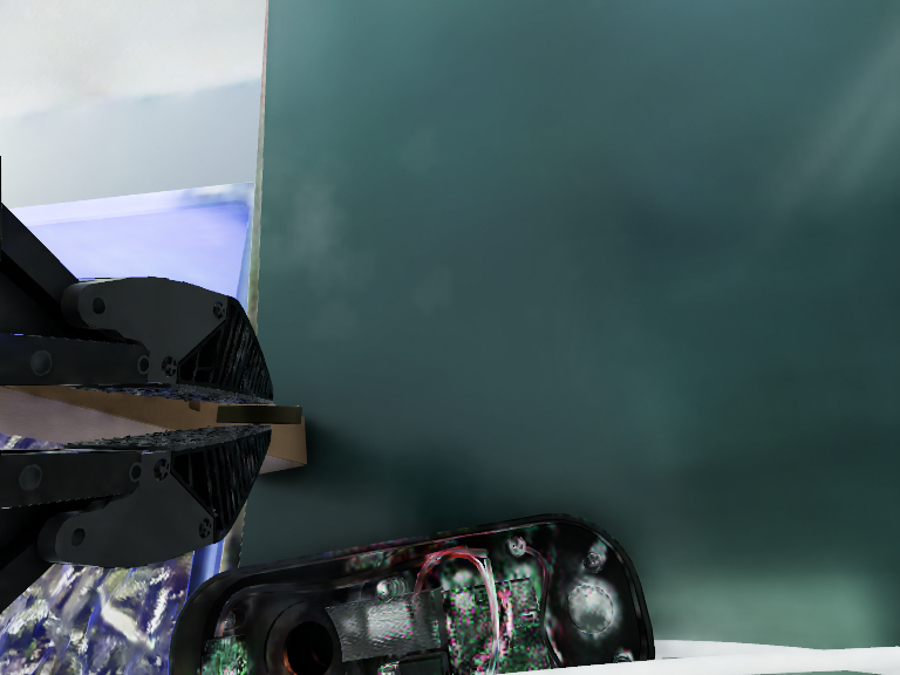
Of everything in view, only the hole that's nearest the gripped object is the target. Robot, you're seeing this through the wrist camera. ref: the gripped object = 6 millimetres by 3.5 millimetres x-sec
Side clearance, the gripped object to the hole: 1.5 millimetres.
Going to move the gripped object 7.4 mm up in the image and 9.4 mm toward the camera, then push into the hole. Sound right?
Not yet. That move goes the wrong way. Tilt the gripped object's back end 11.3° up in the image and 2.5° away from the camera, pivoting on its leading end. Turn it 6.4° clockwise, as seen from its back end. Move the gripped object 7.4 mm up in the image and 9.4 mm away from the camera. Then guide it straight in.

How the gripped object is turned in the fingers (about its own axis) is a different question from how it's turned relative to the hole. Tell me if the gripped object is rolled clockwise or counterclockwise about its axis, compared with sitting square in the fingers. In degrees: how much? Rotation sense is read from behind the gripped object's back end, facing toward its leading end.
Unclear from this view: somewhere between 11.0° clockwise and 18.0° counterclockwise. A closer look or another angle would help.

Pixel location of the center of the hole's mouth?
(194, 398)

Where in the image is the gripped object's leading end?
(219, 414)

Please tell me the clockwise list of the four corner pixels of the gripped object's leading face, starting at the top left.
(217, 405), (222, 405), (221, 423), (215, 422)

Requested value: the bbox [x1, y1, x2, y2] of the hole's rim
[188, 384, 200, 412]

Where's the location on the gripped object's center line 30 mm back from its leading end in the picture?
(299, 415)

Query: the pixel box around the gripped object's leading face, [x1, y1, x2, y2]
[215, 405, 222, 423]

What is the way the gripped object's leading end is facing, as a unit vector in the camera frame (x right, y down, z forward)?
[-0.98, 0.01, 0.19]

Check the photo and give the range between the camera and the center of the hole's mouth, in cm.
23.2 cm

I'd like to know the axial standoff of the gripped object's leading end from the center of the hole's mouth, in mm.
13.9 mm

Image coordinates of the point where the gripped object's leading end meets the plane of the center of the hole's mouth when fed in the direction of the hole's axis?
(183, 421)
